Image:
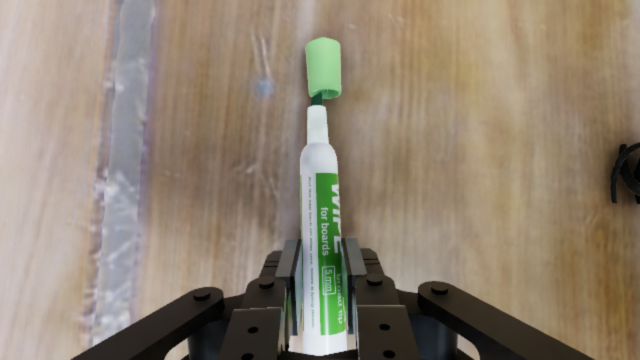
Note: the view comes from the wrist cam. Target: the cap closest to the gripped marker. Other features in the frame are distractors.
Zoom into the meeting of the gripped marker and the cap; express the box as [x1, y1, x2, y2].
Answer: [270, 50, 400, 180]
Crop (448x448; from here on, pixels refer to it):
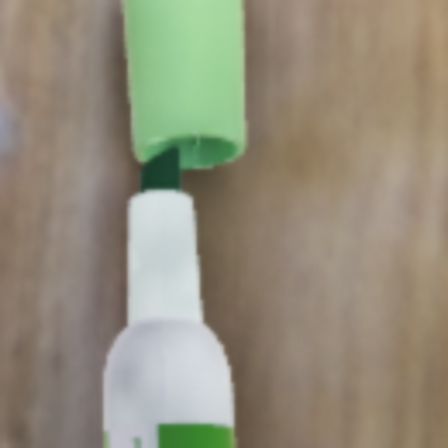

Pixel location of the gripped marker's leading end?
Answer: (166, 147)

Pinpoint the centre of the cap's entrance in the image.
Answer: (190, 152)

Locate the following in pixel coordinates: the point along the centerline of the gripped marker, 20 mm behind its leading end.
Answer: (171, 301)

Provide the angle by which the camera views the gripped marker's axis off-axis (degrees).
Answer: 70.9°

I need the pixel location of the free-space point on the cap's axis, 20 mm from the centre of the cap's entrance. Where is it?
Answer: (197, 292)

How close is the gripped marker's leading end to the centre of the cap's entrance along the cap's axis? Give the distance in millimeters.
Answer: 4.4 mm

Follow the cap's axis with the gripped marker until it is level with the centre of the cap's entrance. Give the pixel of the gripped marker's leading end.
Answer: (164, 113)

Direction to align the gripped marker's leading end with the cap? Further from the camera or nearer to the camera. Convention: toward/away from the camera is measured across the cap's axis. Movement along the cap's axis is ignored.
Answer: Further

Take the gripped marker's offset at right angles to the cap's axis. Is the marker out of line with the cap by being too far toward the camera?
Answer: Yes
